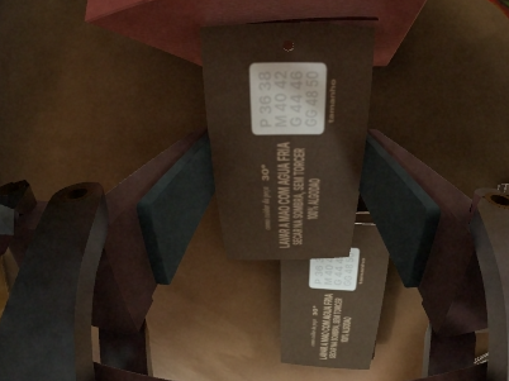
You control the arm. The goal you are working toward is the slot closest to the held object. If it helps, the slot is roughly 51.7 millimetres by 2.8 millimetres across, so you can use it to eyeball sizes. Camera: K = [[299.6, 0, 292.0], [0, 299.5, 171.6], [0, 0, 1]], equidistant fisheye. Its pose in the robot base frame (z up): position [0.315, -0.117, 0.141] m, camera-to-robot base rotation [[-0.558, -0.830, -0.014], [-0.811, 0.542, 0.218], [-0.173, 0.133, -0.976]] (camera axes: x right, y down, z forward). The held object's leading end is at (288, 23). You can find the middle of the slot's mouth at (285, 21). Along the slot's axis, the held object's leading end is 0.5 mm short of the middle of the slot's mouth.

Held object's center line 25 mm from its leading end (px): (288, 106)
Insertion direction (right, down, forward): [-0.01, -0.99, -0.13]
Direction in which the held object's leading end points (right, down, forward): [0.01, -0.88, -0.47]
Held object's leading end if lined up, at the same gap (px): (285, 22)
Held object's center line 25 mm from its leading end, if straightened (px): (288, 109)
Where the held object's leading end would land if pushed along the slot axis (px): (288, 21)
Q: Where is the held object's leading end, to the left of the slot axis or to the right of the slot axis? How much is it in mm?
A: 0.7 mm right
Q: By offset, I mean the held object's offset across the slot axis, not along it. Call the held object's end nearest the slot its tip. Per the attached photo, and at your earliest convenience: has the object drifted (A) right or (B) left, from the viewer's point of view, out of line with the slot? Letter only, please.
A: A
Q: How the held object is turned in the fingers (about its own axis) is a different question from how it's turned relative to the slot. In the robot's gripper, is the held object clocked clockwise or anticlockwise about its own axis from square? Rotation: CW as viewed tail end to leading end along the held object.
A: Clockwise
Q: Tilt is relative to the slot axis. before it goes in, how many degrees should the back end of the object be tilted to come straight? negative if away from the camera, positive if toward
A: +21°
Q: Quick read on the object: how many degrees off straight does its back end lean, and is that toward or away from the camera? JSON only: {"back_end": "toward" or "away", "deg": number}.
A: {"back_end": "away", "deg": 21}
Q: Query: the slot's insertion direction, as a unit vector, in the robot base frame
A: [0.83, -0.56, 0.00]
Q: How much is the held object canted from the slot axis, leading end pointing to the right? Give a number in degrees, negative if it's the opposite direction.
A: 1
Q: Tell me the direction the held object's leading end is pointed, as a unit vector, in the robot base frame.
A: [0.73, -0.59, 0.34]
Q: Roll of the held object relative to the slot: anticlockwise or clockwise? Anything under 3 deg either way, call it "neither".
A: Clockwise
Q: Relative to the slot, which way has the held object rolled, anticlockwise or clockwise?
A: Clockwise
